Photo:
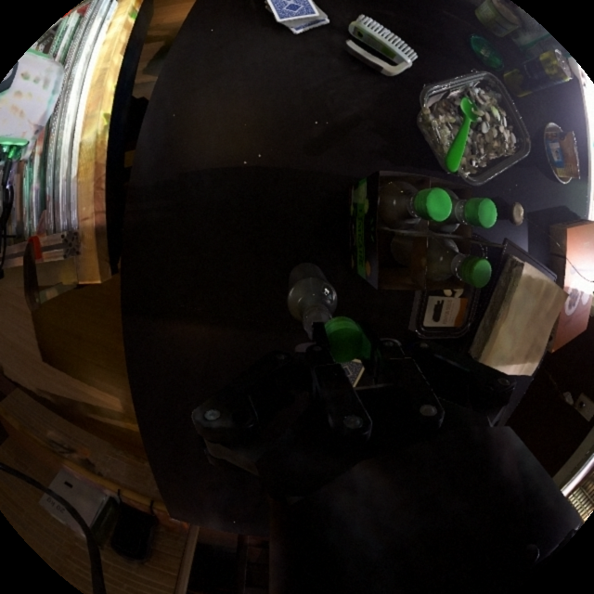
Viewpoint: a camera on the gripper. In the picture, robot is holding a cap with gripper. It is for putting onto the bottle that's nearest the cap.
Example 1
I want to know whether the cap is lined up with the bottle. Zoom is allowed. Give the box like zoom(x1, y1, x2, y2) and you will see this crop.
zoom(300, 270, 400, 370)
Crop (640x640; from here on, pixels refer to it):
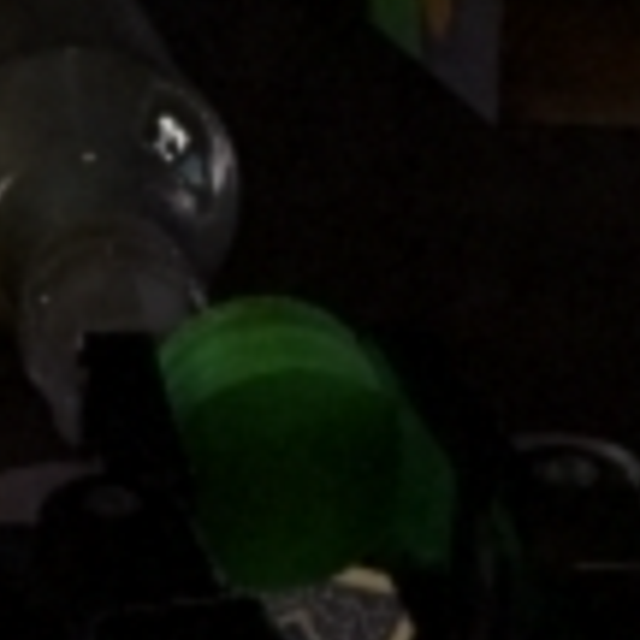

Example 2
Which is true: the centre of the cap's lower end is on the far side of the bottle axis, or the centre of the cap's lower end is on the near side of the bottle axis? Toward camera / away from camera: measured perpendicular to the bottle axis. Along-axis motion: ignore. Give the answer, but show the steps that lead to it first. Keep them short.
Leading end at (255, 405), bottle at (130, 389)
Gap along the axis ≈ 21.7 mm
Pushed straight on, it lands at (221, 323)
Its miss has a component of 33.6 px to the near side
Scale that way ≈ 7.62 px/mm
Offset = 33.6 / 7.62 = 4.4 mm
Answer: Near side

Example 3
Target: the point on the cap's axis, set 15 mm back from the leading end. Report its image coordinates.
(282, 474)

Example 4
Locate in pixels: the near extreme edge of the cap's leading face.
(222, 301)

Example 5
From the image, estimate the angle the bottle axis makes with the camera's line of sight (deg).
27°

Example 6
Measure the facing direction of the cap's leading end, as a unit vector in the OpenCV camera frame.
[-0.02, -0.31, 0.95]
